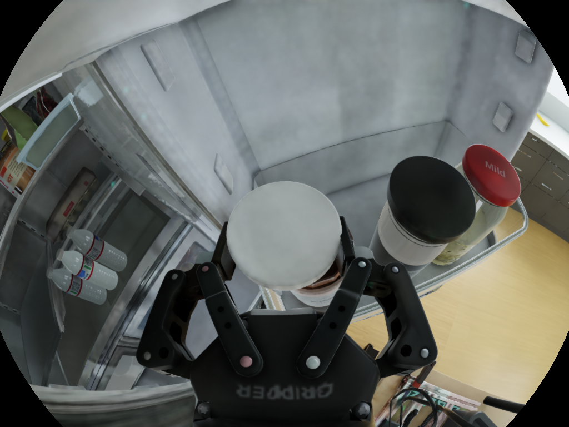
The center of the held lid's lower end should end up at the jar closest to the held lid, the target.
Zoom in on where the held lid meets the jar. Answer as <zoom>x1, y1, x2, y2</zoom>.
<zoom>180, 180, 390, 390</zoom>
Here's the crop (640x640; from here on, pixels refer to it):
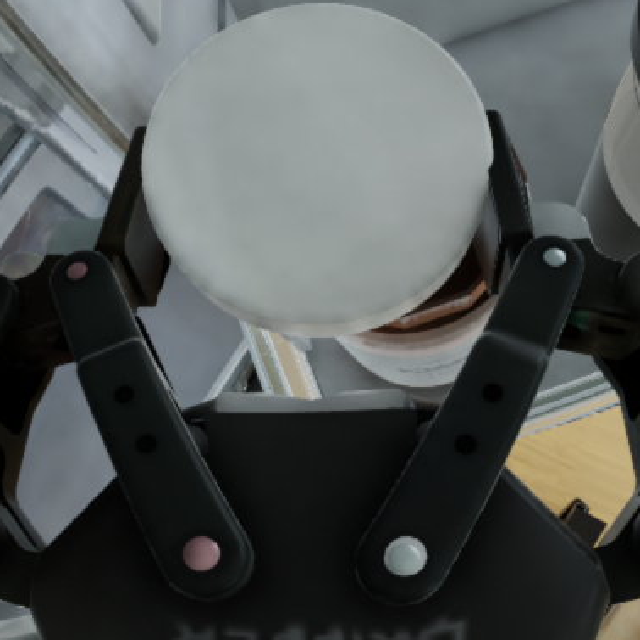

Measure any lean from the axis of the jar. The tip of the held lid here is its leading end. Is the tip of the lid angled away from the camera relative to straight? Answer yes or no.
yes

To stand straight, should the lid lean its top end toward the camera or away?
away

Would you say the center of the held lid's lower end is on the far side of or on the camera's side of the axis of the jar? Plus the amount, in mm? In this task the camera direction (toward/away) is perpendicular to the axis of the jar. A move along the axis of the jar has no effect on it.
Camera's side, 0.2 mm

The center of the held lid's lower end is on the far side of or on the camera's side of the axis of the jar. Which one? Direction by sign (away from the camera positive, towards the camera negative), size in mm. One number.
-0.2

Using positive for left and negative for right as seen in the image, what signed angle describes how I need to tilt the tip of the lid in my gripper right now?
-8°

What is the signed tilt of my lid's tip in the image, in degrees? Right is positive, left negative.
-8°

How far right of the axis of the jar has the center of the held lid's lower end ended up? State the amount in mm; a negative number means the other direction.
-16.1
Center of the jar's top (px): [396, 189]
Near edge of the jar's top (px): [443, 307]
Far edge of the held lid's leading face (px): [276, 45]
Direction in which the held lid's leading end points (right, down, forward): [0.05, 0.50, 0.86]
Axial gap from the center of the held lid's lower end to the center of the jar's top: 22.8 mm
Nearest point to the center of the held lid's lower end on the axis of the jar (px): [385, 148]
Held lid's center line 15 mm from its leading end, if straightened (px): [303, 142]
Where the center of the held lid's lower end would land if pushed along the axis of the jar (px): [337, 211]
